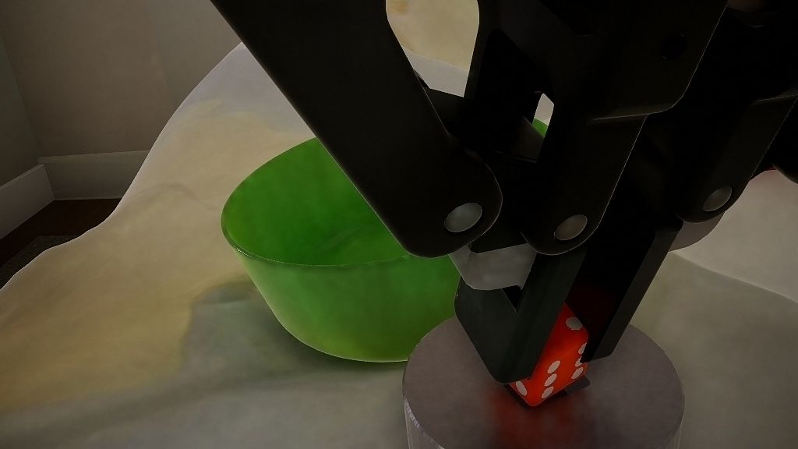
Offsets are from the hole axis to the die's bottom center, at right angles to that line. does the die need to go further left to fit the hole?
no
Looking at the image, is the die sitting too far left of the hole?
Yes
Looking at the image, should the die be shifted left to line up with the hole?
No
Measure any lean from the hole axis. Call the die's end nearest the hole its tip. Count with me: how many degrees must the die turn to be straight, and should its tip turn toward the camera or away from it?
13 degrees, toward the camera.
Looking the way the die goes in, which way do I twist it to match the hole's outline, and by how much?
Clockwise, 10°
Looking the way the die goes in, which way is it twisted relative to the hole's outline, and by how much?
Counterclockwise, 10°
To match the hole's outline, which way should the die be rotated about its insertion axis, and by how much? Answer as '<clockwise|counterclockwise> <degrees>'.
clockwise 10
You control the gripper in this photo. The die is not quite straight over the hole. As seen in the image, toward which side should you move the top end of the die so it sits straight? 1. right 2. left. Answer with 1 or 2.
2
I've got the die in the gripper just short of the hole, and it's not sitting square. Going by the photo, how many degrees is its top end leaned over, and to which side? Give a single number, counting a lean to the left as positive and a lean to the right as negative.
-7°
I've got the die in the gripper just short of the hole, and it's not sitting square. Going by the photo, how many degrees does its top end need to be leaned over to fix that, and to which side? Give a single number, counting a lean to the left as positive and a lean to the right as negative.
7°
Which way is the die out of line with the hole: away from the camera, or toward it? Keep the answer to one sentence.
It is out of line toward the camera.
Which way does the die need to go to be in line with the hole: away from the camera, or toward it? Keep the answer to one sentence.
It needs to go away from the camera.
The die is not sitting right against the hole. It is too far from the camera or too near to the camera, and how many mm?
Too near to the camera, by 1 mm.
